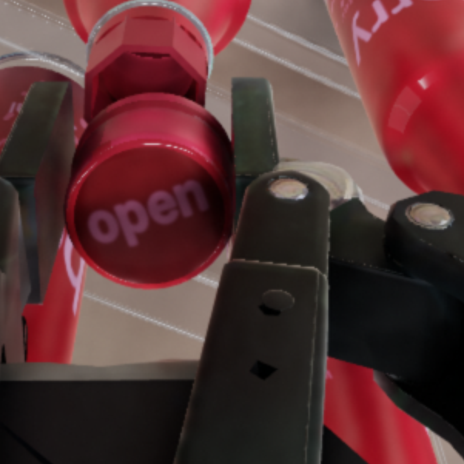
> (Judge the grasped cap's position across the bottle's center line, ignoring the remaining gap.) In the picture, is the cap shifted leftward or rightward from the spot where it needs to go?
It's shifted rightward.
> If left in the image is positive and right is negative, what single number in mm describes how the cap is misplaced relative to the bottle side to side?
-3.0 mm
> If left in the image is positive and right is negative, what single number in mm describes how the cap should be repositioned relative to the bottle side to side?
+3.0 mm
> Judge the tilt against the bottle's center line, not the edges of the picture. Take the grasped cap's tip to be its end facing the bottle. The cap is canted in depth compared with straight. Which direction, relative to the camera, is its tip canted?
Away from the camera
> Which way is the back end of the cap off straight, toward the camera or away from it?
Toward the camera, by 6.6°.
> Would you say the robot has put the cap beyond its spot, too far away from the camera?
Yes
